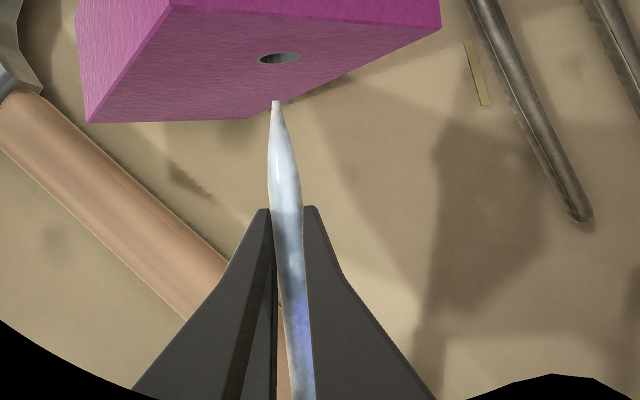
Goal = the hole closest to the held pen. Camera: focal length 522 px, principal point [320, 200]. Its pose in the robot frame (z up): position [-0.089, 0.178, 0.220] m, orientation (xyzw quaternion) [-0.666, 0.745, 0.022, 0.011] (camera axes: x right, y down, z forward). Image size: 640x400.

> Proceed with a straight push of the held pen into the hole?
No. Swing the held pen's rear end 16° toward the camera, pivoting on its leading end. Move the held pen 2 mm right and 2 mm toward the camera. Then slide it straight in.
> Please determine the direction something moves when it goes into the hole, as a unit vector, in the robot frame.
[1.00, 0.00, 0.00]
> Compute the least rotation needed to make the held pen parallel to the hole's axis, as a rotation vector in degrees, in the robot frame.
[0, 15, 2]
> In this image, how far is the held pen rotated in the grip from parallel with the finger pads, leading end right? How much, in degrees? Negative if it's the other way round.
0
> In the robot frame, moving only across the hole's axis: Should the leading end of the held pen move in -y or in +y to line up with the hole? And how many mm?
-y, 2 mm
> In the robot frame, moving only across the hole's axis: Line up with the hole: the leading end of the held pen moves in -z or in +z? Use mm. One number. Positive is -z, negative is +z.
-2
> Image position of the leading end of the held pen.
[275, 100]
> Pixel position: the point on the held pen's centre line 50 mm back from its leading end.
[294, 281]
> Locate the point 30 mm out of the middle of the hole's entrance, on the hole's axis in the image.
[292, 178]
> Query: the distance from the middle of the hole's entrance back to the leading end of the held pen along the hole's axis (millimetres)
10 mm
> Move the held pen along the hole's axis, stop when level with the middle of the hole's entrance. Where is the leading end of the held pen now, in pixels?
[270, 61]
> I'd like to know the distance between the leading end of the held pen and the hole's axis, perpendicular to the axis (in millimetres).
3 mm
